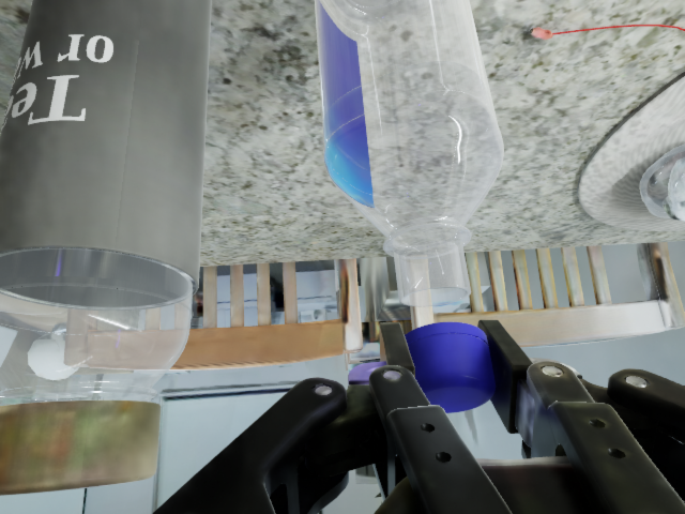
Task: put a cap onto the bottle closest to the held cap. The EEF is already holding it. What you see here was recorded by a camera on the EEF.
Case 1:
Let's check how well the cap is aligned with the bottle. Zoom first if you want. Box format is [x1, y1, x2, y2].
[360, 280, 530, 450]
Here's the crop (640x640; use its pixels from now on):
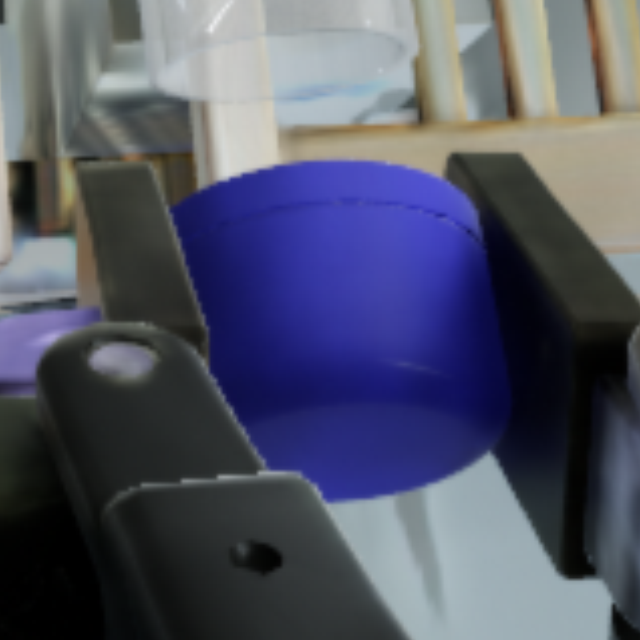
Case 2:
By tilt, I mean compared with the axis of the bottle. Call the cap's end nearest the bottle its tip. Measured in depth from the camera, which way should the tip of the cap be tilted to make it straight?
Toward the camera
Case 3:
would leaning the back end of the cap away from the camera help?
yes
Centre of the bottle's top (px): (282, 66)
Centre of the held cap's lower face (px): (308, 240)
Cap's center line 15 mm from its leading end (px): (333, 398)
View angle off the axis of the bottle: 75 degrees
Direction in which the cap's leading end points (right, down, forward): [-0.01, -0.79, 0.62]
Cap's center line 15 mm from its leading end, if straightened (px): (334, 411)
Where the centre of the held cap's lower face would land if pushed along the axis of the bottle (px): (282, 67)
